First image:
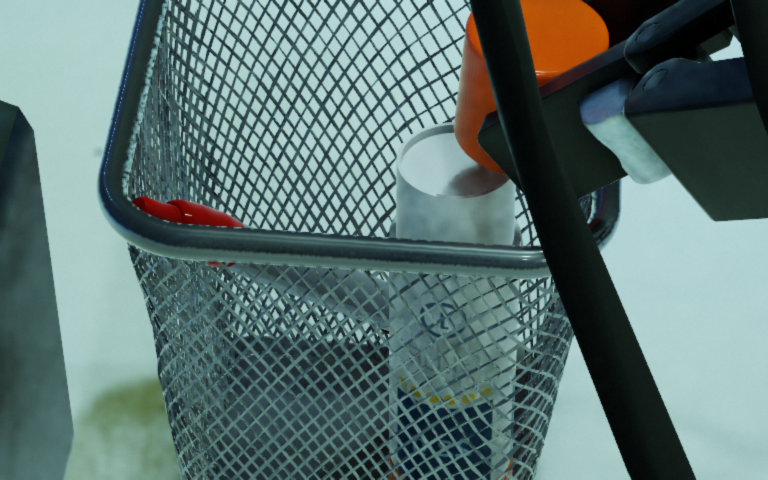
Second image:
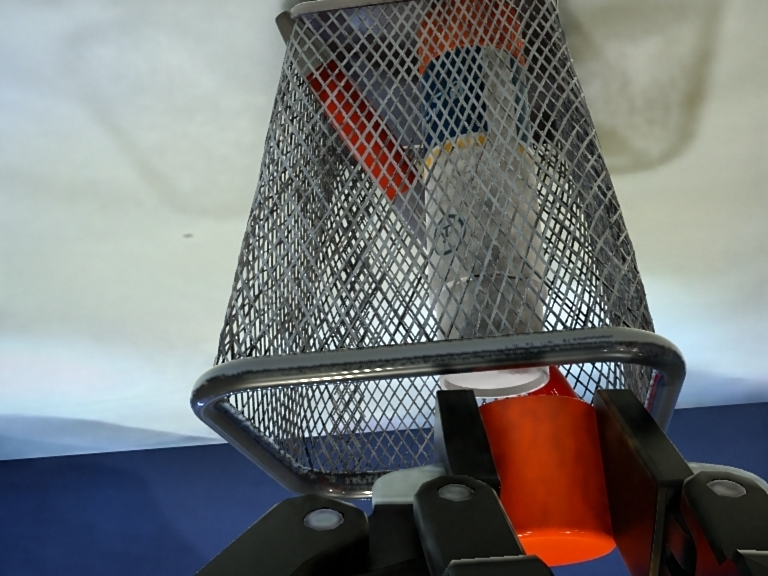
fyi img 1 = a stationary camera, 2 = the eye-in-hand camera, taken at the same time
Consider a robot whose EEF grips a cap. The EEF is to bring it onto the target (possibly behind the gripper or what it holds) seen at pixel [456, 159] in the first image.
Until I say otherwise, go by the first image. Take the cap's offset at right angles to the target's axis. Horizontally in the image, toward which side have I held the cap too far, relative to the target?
The right.
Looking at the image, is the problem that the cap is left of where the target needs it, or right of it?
It's right of it.
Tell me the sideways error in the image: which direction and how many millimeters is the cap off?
Right, 13 mm
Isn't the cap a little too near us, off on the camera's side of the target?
Yes
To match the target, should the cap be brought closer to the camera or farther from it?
Farther
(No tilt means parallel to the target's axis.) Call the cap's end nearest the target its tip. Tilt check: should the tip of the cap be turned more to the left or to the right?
right
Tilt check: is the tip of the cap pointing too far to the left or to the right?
left
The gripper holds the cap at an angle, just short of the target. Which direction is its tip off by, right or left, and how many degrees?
Left, 4 degrees
